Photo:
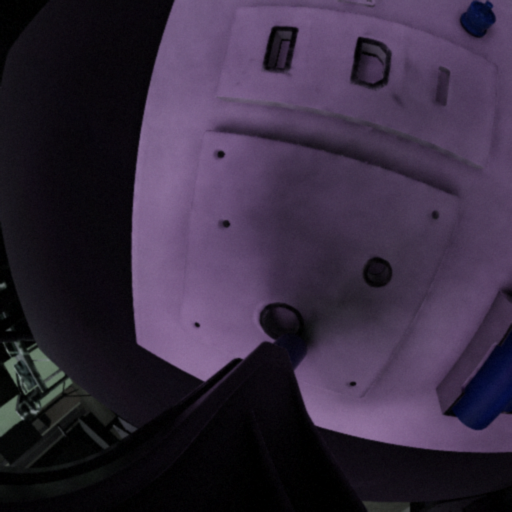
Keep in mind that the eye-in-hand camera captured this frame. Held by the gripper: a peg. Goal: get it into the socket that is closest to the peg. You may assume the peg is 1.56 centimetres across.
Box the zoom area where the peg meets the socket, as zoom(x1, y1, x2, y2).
zoom(240, 280, 370, 410)
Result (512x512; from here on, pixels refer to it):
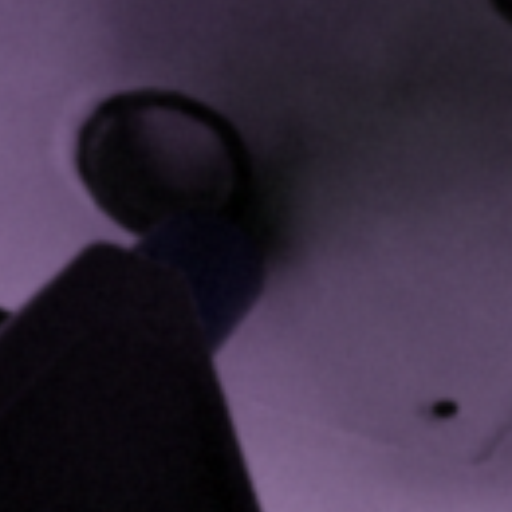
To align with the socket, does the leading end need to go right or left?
Left
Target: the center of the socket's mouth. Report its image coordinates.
(164, 169)
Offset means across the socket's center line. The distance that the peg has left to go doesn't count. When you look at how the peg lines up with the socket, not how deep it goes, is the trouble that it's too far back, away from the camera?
Yes
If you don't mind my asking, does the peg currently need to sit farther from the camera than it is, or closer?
closer
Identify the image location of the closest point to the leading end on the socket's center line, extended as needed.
(158, 181)
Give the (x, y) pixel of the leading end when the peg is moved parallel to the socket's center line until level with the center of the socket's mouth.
(211, 252)
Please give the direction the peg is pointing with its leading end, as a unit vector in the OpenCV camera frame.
[0.50, -0.09, 0.86]
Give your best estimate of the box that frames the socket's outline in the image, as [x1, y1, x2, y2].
[97, 107, 233, 226]
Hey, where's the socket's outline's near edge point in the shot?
(185, 113)
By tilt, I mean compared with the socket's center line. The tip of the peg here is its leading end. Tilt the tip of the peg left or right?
Left
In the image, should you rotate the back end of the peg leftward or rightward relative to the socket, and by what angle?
Rightward, 13°
